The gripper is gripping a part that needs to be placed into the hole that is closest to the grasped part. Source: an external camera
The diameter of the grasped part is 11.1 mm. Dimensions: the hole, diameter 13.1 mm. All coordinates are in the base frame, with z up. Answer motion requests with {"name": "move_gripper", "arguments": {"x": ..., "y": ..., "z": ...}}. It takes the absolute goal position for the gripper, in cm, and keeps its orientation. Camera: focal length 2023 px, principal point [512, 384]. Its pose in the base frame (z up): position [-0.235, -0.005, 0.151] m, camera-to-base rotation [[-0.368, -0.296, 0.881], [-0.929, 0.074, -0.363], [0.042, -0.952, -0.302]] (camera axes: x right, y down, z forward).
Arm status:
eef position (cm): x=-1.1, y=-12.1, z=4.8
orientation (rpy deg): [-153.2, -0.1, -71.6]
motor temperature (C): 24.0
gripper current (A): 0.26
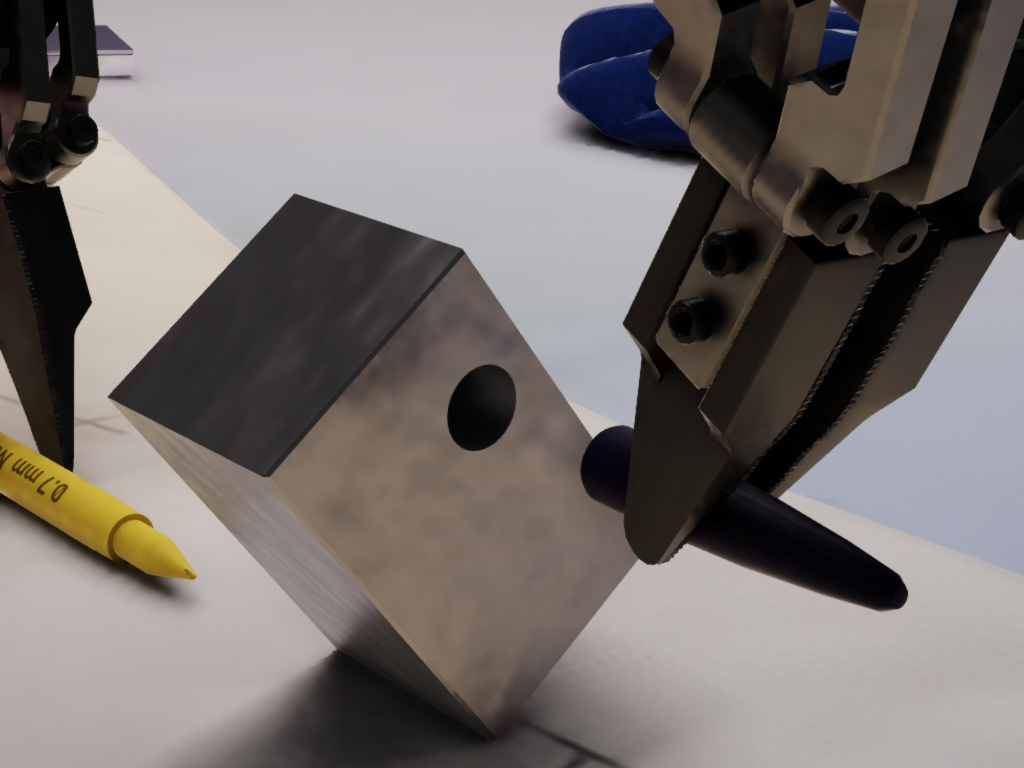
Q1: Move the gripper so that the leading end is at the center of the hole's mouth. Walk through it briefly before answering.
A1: Now at x=-1.1, y=-12.1, z=4.8
Move by x=2.6, y=0.9, z=0.0
x: -1.1 + 2.6 = 1.5
y: -12.1 + 0.9 = -11.2
z: 4.8 + 0.0 = 4.8
Final answer: {"name": "move_gripper", "arguments": {"x": 1.5, "y": -11.2, "z": 4.8}}
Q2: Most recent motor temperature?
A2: 24.0 C
